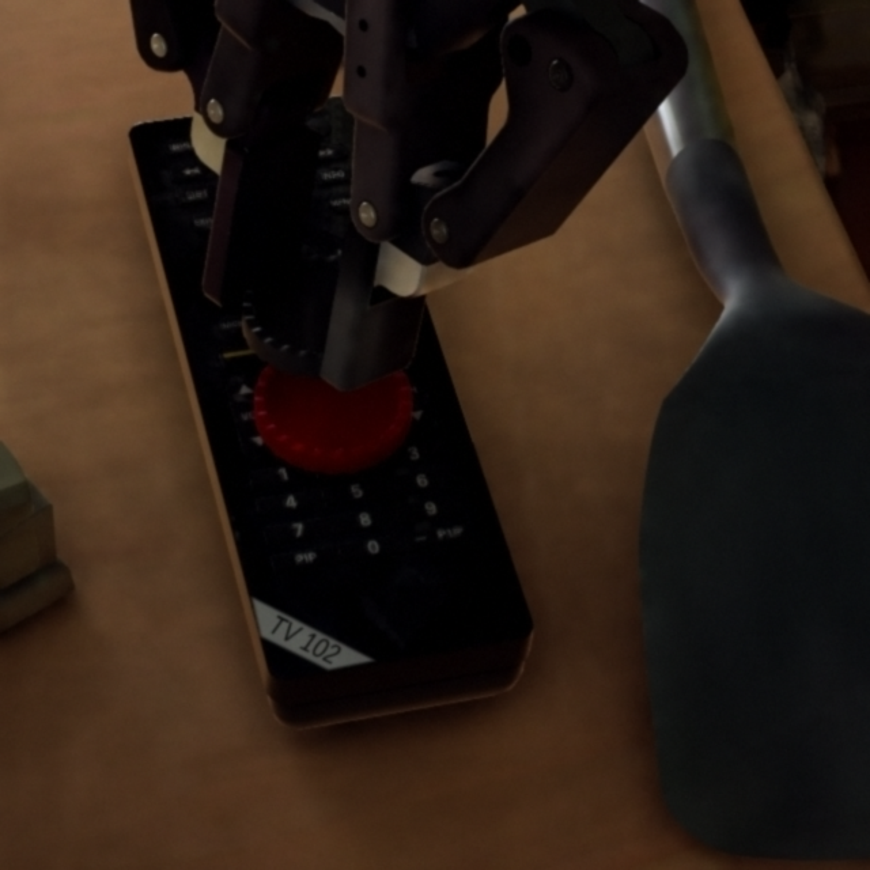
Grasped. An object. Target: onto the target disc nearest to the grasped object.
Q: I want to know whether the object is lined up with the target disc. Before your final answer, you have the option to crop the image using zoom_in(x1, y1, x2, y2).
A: zoom_in(110, 190, 400, 480)
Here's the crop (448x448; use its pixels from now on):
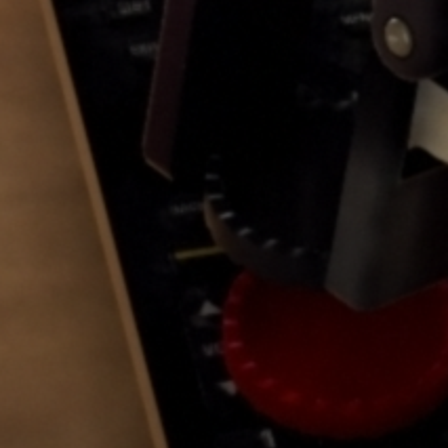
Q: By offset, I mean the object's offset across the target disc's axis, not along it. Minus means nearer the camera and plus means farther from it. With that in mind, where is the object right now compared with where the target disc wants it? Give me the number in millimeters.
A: +9 mm
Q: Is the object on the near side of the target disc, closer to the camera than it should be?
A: No
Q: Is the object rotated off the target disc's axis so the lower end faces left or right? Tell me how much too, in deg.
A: right, 1 deg
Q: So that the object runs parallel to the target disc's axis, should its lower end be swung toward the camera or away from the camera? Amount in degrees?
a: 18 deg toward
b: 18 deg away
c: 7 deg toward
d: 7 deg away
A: d
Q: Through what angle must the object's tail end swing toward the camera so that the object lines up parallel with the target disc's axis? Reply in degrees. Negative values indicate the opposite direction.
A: 7
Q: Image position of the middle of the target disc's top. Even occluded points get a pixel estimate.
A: [345, 318]
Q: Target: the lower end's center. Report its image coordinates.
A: [328, 212]
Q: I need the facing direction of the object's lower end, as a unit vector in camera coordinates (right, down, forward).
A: [-0.03, 0.73, 0.68]
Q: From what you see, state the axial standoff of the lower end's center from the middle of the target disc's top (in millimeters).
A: 11 mm
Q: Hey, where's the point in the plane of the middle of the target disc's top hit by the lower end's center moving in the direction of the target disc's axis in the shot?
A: [326, 269]
